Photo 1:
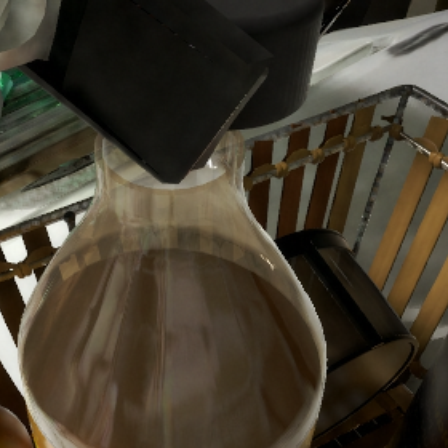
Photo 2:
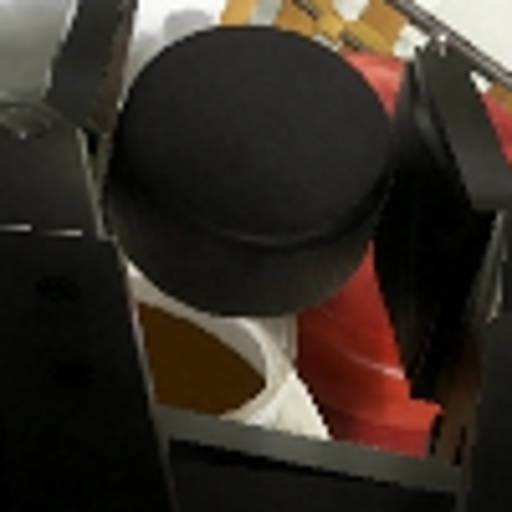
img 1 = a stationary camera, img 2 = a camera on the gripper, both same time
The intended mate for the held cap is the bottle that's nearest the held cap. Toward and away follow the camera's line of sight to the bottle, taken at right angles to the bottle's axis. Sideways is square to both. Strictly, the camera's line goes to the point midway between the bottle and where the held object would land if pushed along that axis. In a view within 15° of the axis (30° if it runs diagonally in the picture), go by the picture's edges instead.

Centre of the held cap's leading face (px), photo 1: x=205, y=80
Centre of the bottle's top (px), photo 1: x=169, y=145
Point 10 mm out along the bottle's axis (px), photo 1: x=170, y=93
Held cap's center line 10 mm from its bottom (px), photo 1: x=213, y=12
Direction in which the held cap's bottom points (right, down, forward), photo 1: [0.00, 0.73, 0.68]
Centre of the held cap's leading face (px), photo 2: x=240, y=200
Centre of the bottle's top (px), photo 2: x=185, y=318
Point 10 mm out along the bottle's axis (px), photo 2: x=208, y=272
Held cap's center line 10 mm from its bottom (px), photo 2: x=256, y=145
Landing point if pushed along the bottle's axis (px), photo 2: x=205, y=270
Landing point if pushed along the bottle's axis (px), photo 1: x=200, y=161
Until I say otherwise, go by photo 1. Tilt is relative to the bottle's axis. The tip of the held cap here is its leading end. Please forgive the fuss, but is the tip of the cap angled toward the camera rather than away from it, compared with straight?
Yes
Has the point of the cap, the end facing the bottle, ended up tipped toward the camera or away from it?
Toward the camera
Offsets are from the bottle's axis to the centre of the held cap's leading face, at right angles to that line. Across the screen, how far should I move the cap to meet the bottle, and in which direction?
5 mm to the left
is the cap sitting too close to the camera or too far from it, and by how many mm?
too close to the camera, 4 mm
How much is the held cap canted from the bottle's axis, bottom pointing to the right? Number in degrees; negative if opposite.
-3
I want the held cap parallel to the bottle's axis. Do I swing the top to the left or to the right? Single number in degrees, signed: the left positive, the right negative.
3
